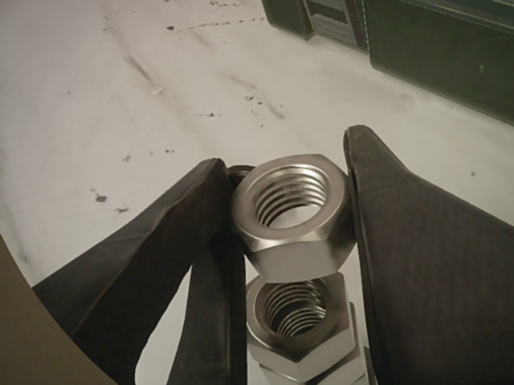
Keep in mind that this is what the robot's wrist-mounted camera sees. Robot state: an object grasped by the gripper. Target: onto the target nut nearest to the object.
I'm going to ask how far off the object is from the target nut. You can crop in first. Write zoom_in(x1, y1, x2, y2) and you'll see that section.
zoom_in(150, 75, 460, 385)
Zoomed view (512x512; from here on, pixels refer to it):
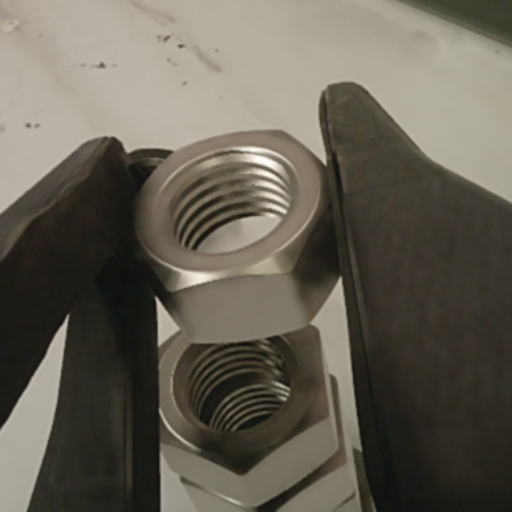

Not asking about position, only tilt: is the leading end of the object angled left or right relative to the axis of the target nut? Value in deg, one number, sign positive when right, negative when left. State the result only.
1.0

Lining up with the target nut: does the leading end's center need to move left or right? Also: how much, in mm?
left, 6.7 mm

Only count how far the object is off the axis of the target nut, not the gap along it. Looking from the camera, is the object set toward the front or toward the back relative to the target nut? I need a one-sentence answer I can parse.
It is set toward the back.

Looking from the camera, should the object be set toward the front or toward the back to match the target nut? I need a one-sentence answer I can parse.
It should be set toward the front.

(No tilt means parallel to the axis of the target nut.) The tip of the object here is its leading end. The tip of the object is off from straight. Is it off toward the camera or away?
toward
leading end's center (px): (249, 265)
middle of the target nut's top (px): (233, 375)
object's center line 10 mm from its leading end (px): (230, 210)
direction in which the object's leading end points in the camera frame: [0.28, 0.69, 0.67]
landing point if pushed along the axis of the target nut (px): (272, 337)
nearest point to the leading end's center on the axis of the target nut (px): (205, 305)
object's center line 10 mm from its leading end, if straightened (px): (233, 213)
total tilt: 3.9°
